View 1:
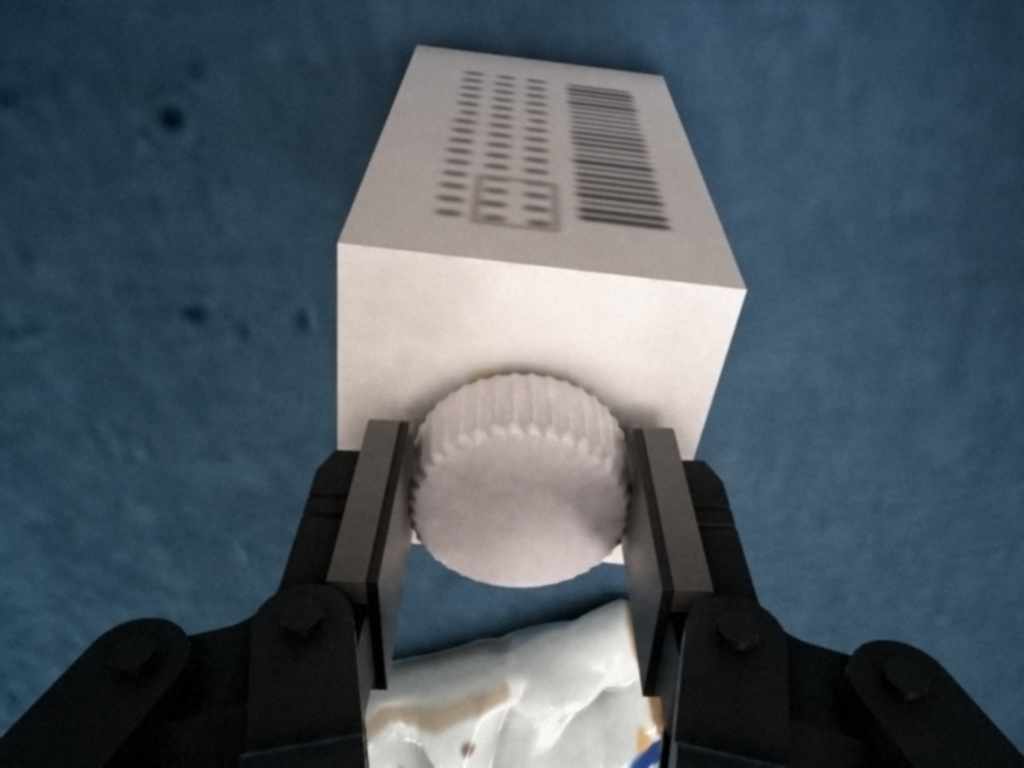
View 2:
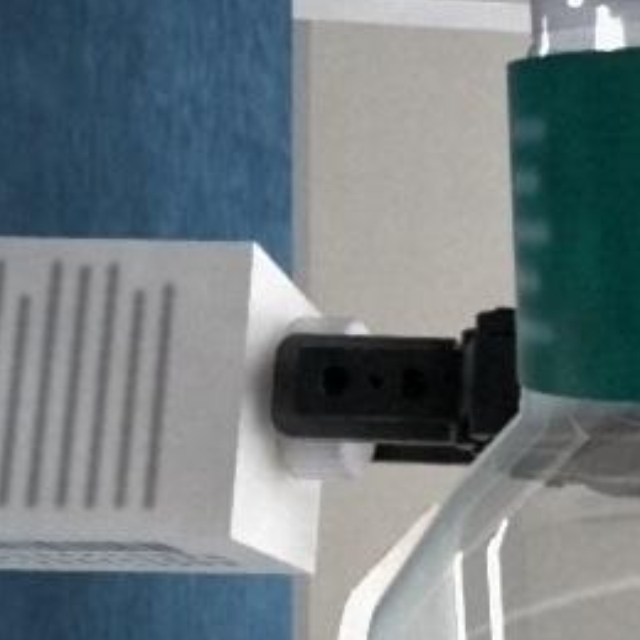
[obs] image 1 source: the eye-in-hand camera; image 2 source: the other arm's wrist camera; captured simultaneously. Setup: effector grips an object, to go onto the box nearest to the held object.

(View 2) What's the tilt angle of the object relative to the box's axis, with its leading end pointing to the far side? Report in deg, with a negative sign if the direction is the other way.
+1
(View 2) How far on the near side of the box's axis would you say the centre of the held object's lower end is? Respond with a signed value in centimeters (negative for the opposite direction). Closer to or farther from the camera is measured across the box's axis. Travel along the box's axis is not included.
0.0
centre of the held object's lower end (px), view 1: (520,459)
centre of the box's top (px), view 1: (519,426)
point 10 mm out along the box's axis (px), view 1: (518,465)
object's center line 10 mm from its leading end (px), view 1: (520,499)
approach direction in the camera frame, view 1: [0.02, -0.59, 0.81]
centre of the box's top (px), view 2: (286,420)
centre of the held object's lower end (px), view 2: (299,398)
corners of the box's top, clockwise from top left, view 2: (254,240), (332,326), (314,575), (230,538)
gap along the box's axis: 0.3 cm
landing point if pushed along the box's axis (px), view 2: (287,398)
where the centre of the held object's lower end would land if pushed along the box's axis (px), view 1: (520,449)
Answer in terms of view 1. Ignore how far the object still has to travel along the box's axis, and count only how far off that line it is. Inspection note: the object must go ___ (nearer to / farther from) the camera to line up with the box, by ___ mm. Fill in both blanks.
Nearer to, 5 mm
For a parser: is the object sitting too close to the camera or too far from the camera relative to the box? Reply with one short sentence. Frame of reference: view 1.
It is too far from the camera.
